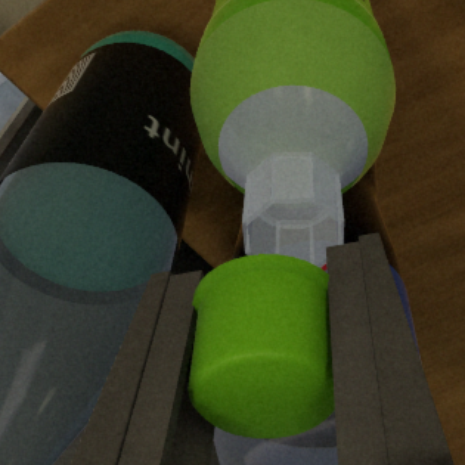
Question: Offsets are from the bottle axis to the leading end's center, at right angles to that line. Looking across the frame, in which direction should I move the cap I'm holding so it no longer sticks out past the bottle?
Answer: To the right.

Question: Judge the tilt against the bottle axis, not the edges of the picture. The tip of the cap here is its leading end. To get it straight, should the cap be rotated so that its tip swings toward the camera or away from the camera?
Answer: Away from the camera
